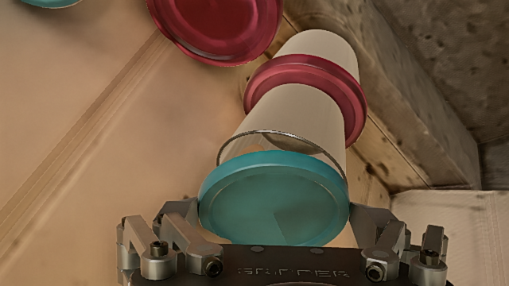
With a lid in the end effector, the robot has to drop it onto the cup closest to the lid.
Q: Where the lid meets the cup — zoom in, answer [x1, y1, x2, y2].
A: [130, 56, 360, 286]
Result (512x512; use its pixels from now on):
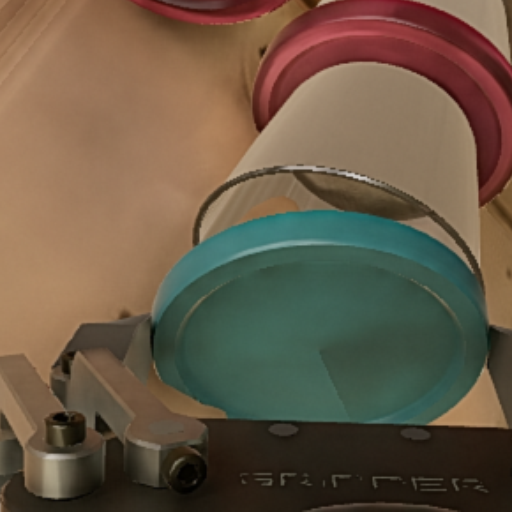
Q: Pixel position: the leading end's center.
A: [318, 329]
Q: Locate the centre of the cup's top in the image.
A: [332, 278]
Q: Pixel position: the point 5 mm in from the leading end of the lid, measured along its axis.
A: [318, 346]
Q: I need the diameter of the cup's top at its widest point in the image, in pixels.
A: 304
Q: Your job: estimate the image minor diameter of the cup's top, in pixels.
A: 185
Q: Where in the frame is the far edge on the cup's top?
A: [307, 356]
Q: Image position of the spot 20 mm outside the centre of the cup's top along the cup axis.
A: [312, 341]
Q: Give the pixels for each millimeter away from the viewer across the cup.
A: 2.4
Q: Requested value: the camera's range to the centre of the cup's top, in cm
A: 23.6 cm
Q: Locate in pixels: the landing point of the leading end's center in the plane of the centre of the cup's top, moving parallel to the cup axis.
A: [334, 279]
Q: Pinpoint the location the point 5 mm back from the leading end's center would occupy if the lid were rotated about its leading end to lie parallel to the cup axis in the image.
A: [313, 346]
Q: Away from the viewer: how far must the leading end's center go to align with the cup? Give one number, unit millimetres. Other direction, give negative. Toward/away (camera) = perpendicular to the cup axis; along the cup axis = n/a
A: -0.2
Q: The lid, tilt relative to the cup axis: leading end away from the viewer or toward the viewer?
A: away
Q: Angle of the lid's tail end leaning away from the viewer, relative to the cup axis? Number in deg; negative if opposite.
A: -5.9
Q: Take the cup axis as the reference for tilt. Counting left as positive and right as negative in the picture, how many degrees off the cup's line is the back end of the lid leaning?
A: -15.1°
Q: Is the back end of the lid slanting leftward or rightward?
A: It slants rightward.
